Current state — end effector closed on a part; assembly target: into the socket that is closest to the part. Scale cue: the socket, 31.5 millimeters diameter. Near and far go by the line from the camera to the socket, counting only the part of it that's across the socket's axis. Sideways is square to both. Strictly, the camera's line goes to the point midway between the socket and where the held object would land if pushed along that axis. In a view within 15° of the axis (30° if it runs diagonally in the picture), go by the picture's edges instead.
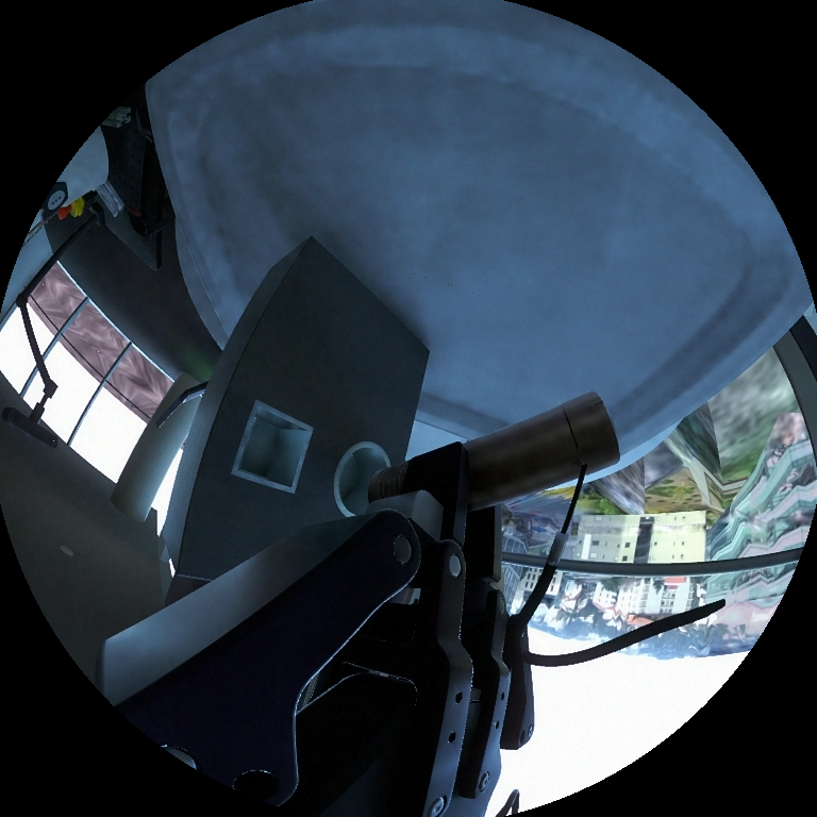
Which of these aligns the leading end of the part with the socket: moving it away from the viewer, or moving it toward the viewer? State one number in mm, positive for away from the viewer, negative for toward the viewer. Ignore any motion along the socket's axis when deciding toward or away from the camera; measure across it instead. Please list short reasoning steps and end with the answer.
Leading end at (388, 500), socket at (365, 481)
Gap along the axis ≈ 12.1 mm
Pushed straight in, it lands at (368, 495)
Its miss has a component of 6.0 px away from the viewer
Scale that way ≈ 1.52 px/mm
Offset = 6.0 / 1.52 = 3.9 mm
Answer: -3.9

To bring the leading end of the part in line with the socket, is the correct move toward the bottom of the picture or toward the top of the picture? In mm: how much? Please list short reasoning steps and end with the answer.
Leading end at (388, 500), socket at (365, 481)
Gap along the axis ≈ 12.1 mm
Pushed straight in, it lands at (368, 495)
Its miss has a component of 12.8 px toward the bottom of the picture
Scale that way ≈ 2.17 px/mm
Offset = 12.8 / 2.17 = 5.9 mm
Answer: 5.9 mm up

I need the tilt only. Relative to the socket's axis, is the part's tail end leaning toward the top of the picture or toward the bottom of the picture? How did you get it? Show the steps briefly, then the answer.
Leading end at (388, 500)
50 mm back along its center line: (498, 467)
If it were straight, that would be at (500, 520)
The difference has a component of 52.8 px toward the top of the picture
At about 2.85 px/mm, that's 52.8 / 2.85 = 18.5 mm
Its tail end leans asin(18.5 / 50) = 22° that way, so its leading end points toward the bottom of the picture
Answer: Up

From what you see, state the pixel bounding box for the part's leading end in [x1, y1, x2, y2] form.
[366, 470, 407, 531]

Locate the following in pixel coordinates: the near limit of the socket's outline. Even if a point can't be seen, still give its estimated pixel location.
(339, 475)

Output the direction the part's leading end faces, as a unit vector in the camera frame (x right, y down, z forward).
[-0.81, 0.38, 0.46]

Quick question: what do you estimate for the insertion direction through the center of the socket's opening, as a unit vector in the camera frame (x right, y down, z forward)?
[-0.80, 0.03, 0.60]

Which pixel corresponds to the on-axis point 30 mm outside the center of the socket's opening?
(420, 492)

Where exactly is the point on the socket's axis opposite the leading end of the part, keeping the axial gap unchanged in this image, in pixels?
(385, 485)
